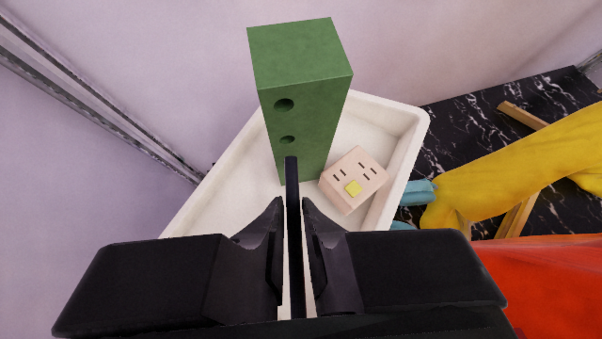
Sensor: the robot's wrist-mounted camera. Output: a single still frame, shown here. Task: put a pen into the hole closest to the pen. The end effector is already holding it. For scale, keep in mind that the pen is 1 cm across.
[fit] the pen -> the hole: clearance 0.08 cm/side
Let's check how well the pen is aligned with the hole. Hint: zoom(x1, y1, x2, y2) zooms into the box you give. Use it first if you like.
zoom(250, 100, 360, 210)
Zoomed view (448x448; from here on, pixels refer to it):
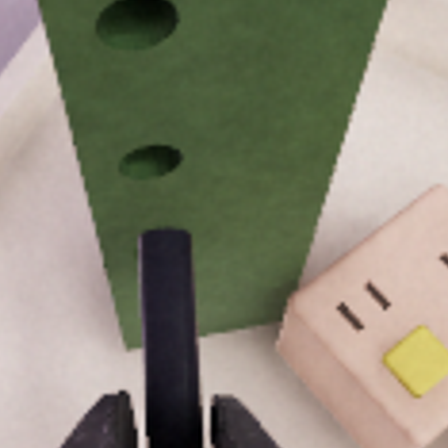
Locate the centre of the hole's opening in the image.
[150, 162]
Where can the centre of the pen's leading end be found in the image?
[164, 237]
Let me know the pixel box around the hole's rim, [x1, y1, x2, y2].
[117, 144, 182, 179]
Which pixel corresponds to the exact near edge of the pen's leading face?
[162, 227]
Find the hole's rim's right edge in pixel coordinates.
[182, 156]
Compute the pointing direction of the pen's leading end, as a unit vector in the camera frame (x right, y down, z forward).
[-0.06, -0.96, 0.29]
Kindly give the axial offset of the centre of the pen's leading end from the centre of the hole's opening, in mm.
9.3 mm
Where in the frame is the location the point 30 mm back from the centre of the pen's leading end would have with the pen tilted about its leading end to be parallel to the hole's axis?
[198, 392]
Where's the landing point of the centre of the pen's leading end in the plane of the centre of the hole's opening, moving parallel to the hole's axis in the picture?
[155, 193]
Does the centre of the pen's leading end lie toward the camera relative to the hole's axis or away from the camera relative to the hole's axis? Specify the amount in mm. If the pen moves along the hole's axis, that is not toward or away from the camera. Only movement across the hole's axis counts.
away, 11.5 mm
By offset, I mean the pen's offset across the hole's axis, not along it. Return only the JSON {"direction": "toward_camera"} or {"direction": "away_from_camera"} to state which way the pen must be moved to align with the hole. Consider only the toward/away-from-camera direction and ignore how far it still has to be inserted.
{"direction": "toward_camera"}
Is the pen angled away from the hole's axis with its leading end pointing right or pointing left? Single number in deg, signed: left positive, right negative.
-9
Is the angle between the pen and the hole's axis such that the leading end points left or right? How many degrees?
right, 9°
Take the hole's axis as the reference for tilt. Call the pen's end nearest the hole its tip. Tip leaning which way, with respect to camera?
Toward the camera.
